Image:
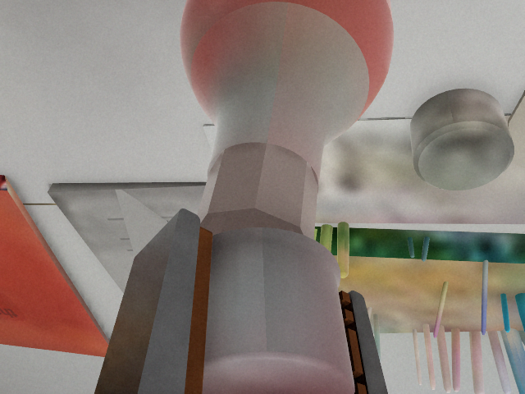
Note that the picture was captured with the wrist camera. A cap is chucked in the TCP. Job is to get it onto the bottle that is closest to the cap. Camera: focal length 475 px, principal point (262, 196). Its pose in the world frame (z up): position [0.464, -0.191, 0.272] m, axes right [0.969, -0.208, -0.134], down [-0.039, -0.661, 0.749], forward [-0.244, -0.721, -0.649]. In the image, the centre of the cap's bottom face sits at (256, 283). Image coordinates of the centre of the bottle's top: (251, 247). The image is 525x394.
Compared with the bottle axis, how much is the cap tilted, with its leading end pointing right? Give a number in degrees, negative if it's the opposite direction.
-9

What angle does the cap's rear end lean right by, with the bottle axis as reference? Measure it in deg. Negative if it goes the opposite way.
9

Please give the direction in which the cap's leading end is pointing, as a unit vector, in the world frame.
[-0.18, -0.05, -0.98]

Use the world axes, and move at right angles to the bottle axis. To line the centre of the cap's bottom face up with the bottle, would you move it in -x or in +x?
-x

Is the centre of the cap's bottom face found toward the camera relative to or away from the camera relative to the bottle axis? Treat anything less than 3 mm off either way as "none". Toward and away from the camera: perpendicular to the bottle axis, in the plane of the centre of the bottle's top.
none

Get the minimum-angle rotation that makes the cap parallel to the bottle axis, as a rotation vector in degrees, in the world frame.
[3, -10, 0]

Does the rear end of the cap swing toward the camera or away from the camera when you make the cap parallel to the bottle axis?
away

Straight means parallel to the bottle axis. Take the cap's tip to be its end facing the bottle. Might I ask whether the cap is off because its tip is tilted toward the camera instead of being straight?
No

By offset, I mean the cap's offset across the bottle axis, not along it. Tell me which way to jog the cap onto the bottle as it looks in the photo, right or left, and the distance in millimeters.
Left, 2.2 millimeters
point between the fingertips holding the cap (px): (256, 279)
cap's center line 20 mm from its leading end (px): (259, 388)
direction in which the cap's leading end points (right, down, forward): [-0.03, -0.70, 0.72]
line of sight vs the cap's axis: 55°
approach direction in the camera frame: [0.13, -0.75, 0.65]
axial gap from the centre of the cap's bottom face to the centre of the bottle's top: 8.2 mm
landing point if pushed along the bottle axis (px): (262, 248)
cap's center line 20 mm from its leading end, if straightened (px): (239, 391)
